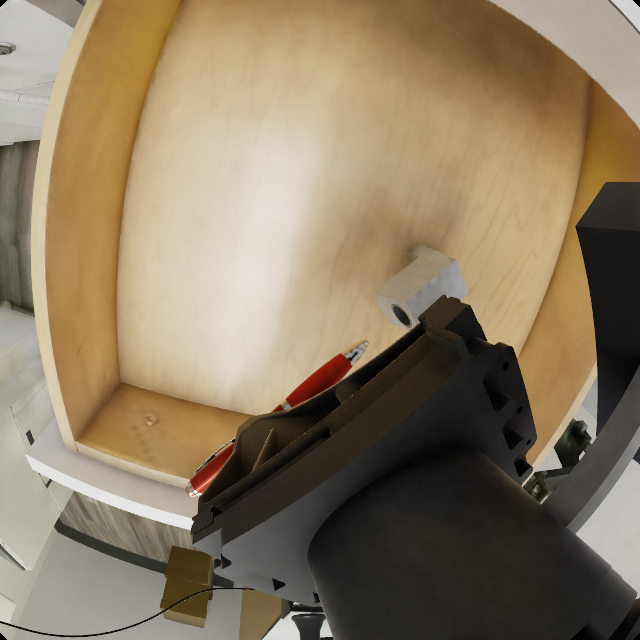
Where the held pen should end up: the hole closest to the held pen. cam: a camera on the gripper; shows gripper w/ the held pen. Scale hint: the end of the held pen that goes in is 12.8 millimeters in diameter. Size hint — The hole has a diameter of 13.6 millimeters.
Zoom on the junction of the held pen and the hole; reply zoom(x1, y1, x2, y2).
zoom(270, 220, 440, 390)
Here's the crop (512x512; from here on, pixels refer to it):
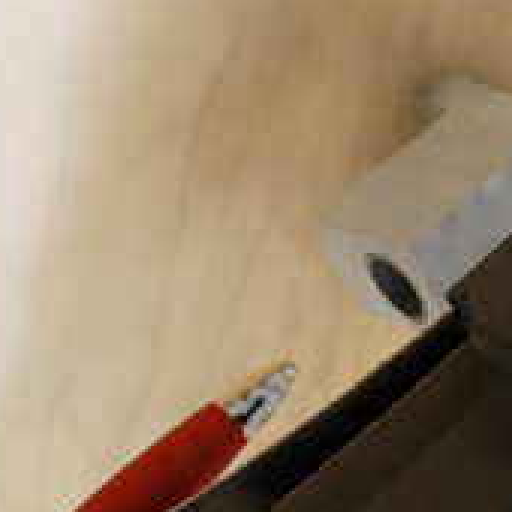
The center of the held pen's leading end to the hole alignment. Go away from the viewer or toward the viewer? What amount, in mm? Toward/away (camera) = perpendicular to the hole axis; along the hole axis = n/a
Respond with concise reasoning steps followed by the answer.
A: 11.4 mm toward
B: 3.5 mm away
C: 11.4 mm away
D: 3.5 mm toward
Leading end at x=292, y=364, hole at x=396, y=289
Gap along the axis ≈ 23.3 mm
Pushed straight in, it lands at x=385, y=286
Its miss has a component of 6.7 px away from the viewer
Scale that way ≈ 1.93 px/mm
Offset = 6.7 / 1.93 = 3.5 mm
=> D
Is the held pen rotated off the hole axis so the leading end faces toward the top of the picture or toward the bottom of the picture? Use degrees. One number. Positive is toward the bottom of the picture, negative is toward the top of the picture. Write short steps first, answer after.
Leading end at x=292, y=364
30 mm back along its center line: x=167, y=476
If it were straight, that would be at x=161, y=469
The difference has a component of 9.0 px toward the bottom of the picture
At about 5.68 px/mm, that's 9.0 / 5.68 = 1.6 mm
Its back end leans asin(1.6 / 30) = 3° that way, so its leading end points toward the top of the picture
=> -3
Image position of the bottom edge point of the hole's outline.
x=419, y=317
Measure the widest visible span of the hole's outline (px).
74 px
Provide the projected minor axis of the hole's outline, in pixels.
26 px
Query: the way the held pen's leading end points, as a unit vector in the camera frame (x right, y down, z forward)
[0.75, -0.65, 0.14]
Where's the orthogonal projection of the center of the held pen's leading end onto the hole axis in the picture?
x=301, y=368
